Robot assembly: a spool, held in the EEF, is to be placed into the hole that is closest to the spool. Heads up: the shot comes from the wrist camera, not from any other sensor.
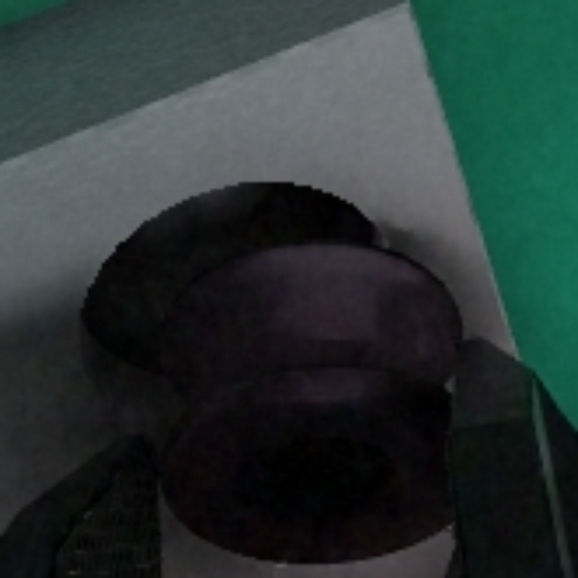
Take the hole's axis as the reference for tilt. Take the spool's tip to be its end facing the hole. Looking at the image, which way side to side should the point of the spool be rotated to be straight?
Left

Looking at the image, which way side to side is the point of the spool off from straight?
Right

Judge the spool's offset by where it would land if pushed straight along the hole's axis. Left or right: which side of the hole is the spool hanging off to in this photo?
right

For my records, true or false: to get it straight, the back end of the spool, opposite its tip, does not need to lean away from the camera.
True

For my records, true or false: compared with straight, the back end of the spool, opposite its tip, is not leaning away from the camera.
False

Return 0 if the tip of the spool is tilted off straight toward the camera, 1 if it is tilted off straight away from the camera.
0
